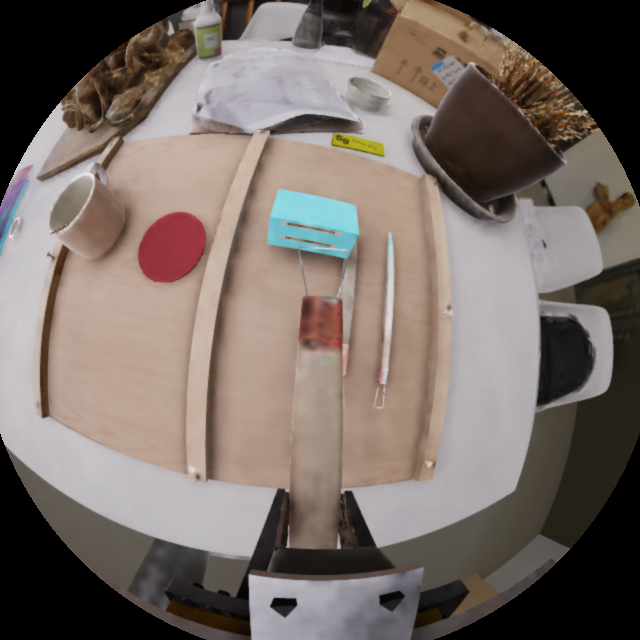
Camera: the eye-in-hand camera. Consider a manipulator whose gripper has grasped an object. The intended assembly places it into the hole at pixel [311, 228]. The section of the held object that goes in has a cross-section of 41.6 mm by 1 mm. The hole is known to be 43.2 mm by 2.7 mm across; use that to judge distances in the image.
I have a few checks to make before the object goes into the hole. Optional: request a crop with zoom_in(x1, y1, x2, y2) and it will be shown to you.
zoom_in(190, 180, 450, 440)
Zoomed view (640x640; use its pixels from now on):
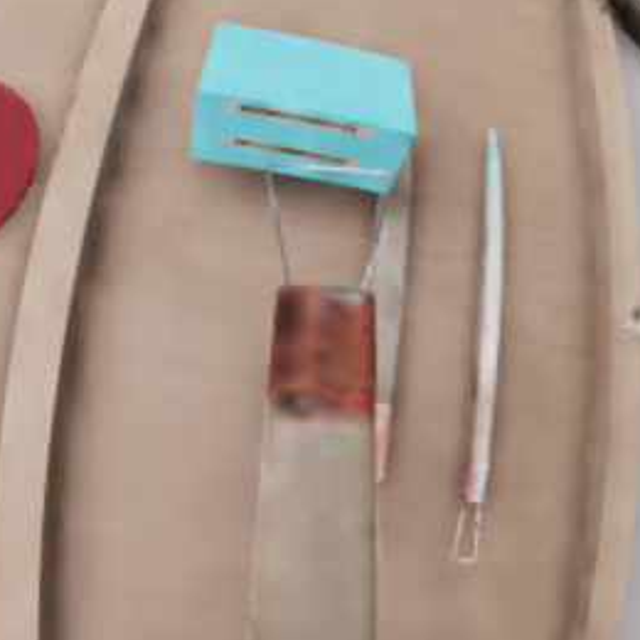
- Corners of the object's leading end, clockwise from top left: [268, 162], [393, 171], [392, 173], [268, 164]
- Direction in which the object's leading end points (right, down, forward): [0.04, -0.89, 0.46]
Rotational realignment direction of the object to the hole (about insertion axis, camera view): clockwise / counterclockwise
clockwise
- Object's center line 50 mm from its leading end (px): [326, 298]
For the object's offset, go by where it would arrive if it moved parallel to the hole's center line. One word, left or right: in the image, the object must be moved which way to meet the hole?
left
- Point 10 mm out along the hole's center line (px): [297, 136]
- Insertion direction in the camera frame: [0.04, -0.89, 0.46]
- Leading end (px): [330, 167]
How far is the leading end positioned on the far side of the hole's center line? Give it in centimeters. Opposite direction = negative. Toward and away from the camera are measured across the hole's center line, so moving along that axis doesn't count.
-0.12
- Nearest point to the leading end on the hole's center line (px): [294, 167]
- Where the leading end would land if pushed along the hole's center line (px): [332, 117]
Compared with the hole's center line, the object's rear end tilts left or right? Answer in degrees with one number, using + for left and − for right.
0
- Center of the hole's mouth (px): [299, 118]
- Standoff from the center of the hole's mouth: 2.52 cm
